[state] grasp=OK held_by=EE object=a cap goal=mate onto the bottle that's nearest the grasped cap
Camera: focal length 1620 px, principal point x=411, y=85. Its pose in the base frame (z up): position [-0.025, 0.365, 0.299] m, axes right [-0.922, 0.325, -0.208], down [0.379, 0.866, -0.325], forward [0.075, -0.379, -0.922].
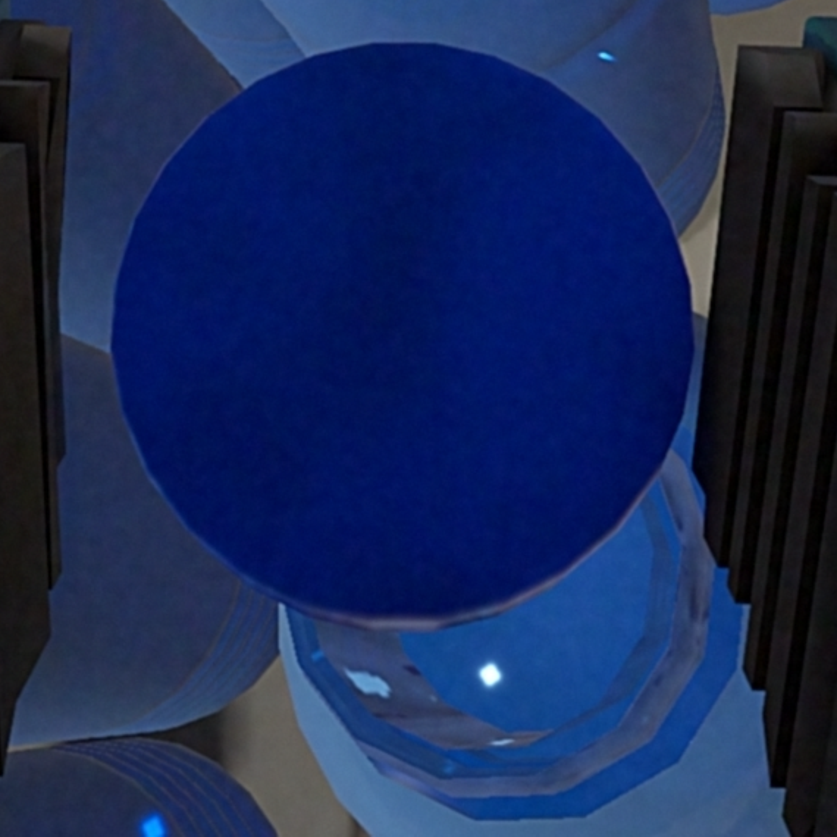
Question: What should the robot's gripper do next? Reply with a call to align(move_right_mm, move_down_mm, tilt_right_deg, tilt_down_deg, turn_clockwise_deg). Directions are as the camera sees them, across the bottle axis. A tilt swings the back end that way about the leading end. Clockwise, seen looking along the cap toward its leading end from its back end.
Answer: align(2.0, 10.2, -13, -1, 0)
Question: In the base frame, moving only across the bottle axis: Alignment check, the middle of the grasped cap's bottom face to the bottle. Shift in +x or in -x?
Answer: +x
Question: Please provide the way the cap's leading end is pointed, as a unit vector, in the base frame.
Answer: [0.21, -0.09, -0.97]
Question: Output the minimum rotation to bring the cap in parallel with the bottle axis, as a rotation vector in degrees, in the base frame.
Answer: [5, 12, 0]
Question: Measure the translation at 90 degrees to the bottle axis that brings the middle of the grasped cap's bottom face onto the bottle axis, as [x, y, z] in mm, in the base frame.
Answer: [1.5, 10.3, 0.0]
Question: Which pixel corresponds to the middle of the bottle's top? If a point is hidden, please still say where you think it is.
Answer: x=474, y=558
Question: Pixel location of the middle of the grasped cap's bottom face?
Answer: x=401, y=355
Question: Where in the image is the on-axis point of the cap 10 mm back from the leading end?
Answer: x=403, y=322
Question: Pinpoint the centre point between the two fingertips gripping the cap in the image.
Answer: x=399, y=247
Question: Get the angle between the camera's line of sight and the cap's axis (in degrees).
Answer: 9
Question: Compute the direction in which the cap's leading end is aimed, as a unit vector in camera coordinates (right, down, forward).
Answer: [-0.01, 0.32, 0.95]
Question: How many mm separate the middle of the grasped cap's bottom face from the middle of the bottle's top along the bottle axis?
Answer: Hard to tell from nearly end-on: about 5 to 16 mm. A side view would help.
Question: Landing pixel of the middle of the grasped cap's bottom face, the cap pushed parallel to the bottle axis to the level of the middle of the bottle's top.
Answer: x=440, y=386
